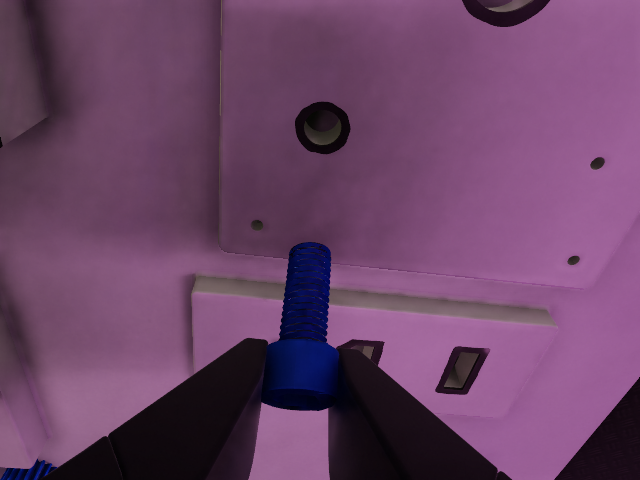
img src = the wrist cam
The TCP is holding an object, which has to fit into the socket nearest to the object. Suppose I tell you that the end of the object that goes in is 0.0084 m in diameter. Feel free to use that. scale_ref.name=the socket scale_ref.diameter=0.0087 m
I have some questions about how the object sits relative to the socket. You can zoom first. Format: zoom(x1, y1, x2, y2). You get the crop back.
zoom(80, 20, 450, 390)
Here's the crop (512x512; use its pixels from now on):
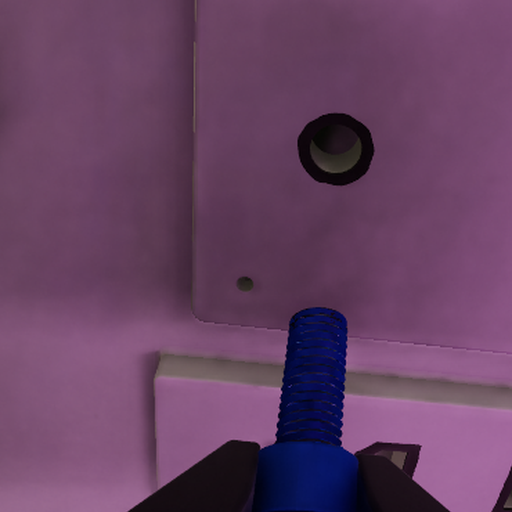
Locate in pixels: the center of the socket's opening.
(335, 150)
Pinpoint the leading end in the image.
(318, 323)
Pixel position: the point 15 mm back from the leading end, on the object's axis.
(312, 421)
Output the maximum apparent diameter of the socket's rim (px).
52
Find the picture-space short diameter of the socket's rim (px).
50
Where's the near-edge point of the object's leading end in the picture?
(317, 306)
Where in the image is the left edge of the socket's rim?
(309, 150)
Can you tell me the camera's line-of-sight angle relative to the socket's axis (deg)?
20
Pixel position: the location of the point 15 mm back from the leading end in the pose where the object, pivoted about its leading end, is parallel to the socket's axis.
(317, 396)
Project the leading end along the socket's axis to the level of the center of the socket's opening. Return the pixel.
(319, 226)
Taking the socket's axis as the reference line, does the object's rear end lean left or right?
left
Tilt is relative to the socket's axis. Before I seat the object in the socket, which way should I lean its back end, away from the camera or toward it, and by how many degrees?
Toward the camera, by 21 degrees.
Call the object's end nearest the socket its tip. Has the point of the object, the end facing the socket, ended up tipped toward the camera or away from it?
Toward the camera
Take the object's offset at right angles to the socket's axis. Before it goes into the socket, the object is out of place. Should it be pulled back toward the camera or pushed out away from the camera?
Pulled back
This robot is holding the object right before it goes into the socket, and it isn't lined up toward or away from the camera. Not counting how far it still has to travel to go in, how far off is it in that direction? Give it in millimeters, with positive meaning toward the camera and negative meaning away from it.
-14.3 mm
